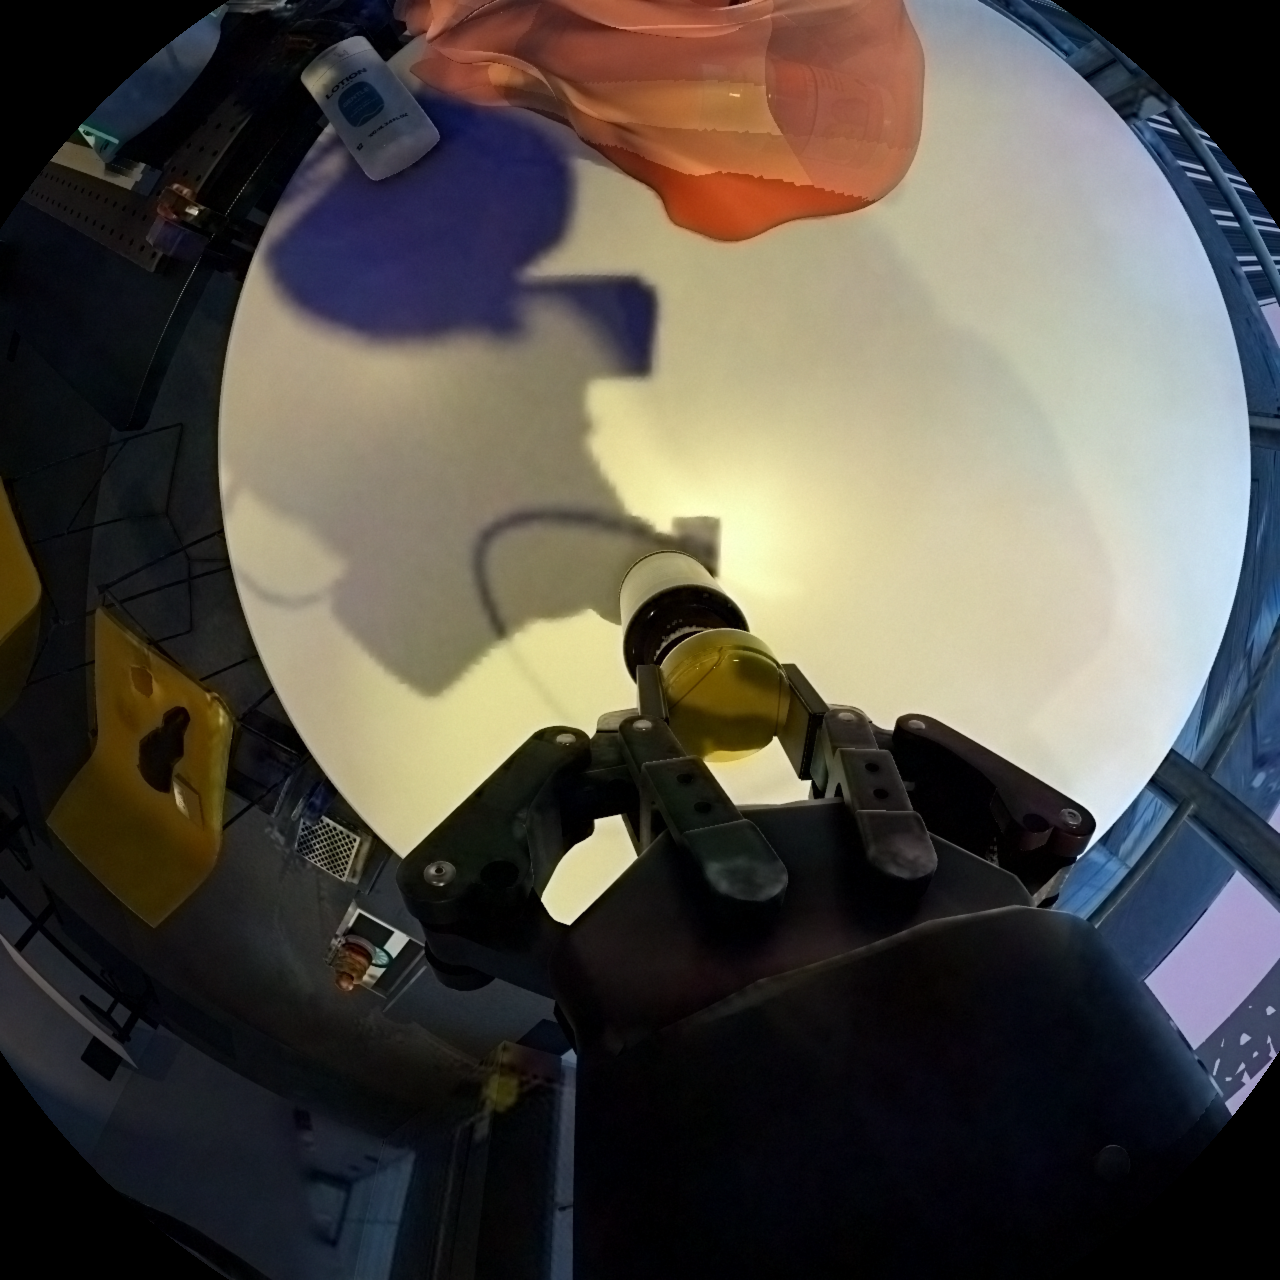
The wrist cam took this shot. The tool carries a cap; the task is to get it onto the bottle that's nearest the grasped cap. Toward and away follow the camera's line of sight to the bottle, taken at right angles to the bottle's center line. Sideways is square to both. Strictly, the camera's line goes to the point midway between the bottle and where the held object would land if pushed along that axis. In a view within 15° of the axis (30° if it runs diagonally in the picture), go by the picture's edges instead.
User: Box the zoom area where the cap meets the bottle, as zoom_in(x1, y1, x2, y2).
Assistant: zoom_in(600, 540, 820, 760)
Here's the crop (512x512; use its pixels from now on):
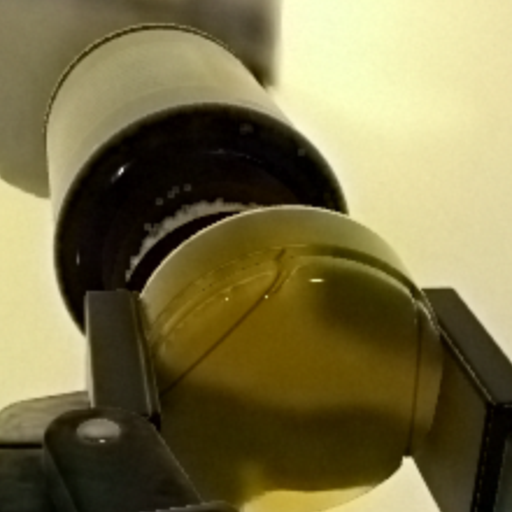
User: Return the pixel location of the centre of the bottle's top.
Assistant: [232, 319]
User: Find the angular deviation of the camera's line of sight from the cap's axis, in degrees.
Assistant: 36.0°
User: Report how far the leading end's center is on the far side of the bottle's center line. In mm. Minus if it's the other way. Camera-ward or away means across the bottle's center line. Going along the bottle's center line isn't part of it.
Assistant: -0.3
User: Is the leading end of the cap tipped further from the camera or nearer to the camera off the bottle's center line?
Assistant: Nearer
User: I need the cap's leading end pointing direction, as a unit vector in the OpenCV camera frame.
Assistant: [-0.05, -0.49, 0.87]
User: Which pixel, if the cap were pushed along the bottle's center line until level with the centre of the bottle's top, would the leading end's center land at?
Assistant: [262, 304]
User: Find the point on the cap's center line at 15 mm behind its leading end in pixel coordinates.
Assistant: [296, 402]
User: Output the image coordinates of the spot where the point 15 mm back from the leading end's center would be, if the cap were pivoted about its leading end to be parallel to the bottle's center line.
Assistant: [297, 385]
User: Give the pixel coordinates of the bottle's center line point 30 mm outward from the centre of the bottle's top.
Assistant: [269, 417]
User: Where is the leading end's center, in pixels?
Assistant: [276, 335]
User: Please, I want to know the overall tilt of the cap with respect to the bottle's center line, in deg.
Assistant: 9.5°
